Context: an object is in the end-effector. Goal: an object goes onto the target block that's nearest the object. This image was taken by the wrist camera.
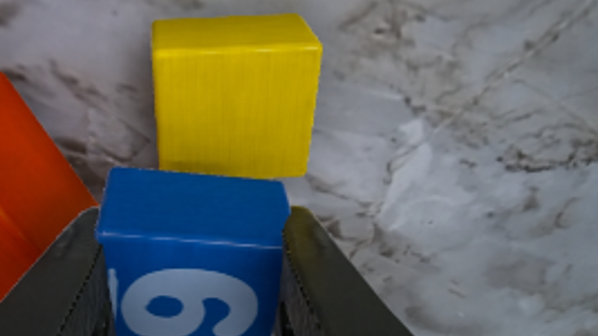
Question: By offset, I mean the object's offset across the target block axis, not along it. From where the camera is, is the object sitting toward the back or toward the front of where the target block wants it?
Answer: back
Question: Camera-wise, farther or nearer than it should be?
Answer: Farther
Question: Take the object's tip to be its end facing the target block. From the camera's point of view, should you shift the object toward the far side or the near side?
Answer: The near side
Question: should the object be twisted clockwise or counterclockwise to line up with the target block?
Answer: counterclockwise
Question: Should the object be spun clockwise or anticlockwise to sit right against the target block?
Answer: anticlockwise
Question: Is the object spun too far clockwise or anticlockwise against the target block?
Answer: clockwise
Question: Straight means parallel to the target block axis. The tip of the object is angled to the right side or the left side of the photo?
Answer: It is angled to the right side.
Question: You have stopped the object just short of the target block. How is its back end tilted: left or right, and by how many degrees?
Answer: Left, 4.5°
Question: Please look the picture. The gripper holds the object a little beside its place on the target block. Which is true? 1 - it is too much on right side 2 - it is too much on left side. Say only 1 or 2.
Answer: 2
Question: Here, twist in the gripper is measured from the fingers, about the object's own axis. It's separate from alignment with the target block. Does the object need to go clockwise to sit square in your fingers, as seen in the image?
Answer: No
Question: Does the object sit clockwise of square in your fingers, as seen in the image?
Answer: Yes
